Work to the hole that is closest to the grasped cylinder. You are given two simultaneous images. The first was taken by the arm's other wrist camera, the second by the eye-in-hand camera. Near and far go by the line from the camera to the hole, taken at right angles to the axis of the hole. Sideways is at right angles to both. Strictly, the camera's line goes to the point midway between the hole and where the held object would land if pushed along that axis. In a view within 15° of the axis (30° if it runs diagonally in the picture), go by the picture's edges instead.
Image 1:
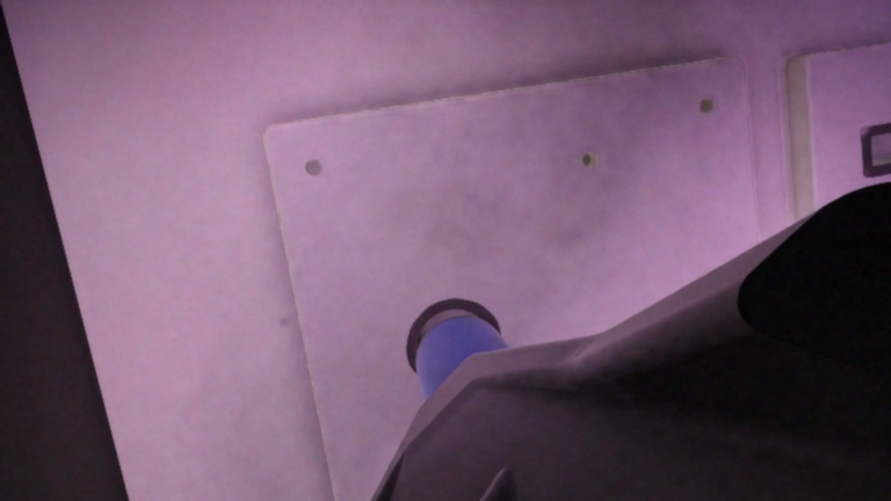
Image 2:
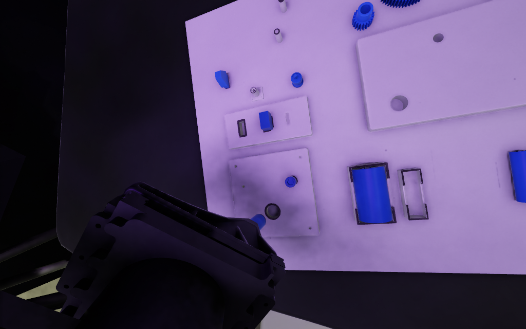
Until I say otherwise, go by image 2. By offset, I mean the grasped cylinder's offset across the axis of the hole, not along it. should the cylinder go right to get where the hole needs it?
yes
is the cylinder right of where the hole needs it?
no
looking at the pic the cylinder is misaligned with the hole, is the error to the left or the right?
to the left
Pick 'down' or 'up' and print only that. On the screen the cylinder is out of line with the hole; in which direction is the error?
down
